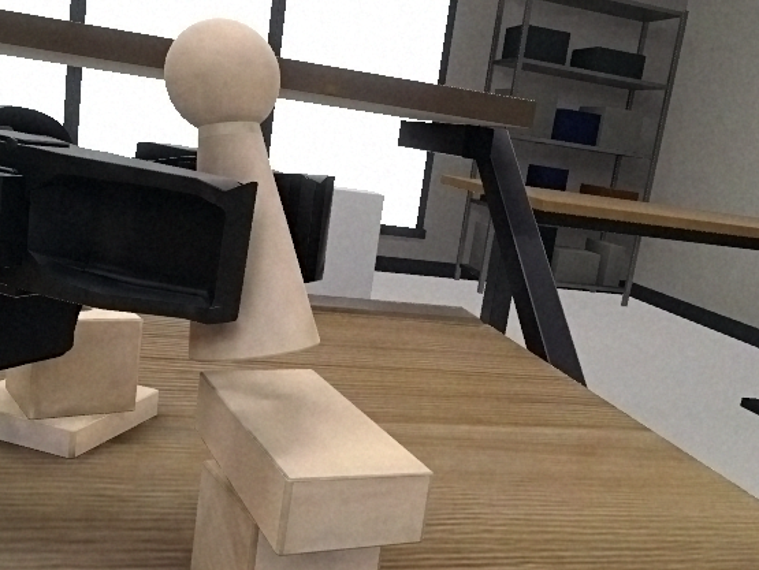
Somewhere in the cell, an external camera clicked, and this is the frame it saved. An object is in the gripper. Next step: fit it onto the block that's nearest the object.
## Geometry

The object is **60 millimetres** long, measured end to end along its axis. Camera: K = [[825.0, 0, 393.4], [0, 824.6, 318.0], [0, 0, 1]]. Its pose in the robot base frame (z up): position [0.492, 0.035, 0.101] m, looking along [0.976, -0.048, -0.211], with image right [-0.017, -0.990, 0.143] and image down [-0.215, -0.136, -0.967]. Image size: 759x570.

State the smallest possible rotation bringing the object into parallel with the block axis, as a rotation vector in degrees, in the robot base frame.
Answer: [14, -6, 0]

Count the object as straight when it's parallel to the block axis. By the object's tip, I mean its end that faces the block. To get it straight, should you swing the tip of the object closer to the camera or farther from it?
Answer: farther

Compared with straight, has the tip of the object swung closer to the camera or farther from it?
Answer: closer

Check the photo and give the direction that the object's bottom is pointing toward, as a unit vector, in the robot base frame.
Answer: [-0.11, -0.24, -0.97]

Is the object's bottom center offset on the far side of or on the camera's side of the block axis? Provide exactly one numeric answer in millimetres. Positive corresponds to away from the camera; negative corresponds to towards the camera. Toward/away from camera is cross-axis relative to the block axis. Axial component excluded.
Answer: -10.5

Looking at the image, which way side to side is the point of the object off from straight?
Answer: Right

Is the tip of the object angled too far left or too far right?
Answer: Too far right

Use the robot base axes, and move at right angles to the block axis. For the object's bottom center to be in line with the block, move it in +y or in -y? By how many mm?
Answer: -y, 9.9 mm

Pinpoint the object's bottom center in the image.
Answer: (255, 351)

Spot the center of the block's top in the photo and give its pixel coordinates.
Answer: (303, 414)

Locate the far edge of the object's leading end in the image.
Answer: (260, 342)

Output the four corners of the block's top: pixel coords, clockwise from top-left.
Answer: (198, 369), (313, 369), (436, 471), (289, 482)

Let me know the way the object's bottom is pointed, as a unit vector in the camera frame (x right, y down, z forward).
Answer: [0.10, 0.99, 0.11]

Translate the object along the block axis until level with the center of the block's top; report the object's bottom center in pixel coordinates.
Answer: (246, 427)

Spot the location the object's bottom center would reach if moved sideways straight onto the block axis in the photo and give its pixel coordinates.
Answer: (312, 343)
